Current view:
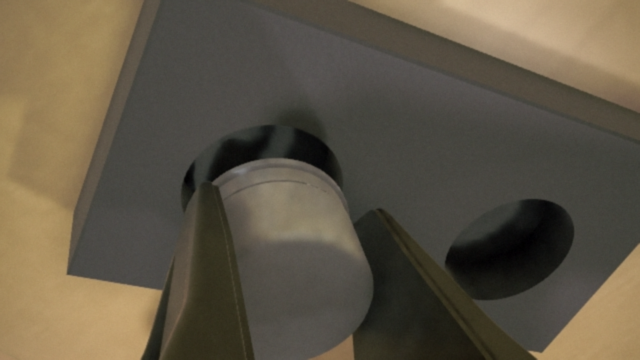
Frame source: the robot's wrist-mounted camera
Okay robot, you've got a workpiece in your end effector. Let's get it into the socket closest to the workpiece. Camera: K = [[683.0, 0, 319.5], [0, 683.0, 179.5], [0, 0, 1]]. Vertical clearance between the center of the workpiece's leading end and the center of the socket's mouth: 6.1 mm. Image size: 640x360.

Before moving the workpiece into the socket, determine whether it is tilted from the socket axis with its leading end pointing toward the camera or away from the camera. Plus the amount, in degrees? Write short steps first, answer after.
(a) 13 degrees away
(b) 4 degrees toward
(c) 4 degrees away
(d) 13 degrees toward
If it were straight, the workpiece would be seen about 42° from end-on
It's seen about 38° from end-on
Its rear end leans 42 - 38 = 4° toward the camera, so its leading end points away from the camera
Answer: c

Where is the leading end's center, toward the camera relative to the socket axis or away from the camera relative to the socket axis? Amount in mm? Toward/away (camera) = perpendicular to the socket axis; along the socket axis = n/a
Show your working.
Leading end at (270, 225), socket at (263, 193)
Gap along the axis ≈ 6.1 mm
Pushed straight in, it lands at (265, 206)
Its miss has a component of 12.7 px away from the camera
Scale that way ≈ 3.75 px/mm
Offset = 12.7 / 3.75 = 3.4 mm
Answer: away, 3.4 mm

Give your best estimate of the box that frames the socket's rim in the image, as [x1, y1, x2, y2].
[180, 124, 342, 253]

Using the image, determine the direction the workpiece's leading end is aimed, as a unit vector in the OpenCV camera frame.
[-0.19, -0.54, 0.82]

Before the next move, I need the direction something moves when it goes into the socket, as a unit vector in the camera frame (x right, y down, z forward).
[-0.21, -0.60, 0.78]
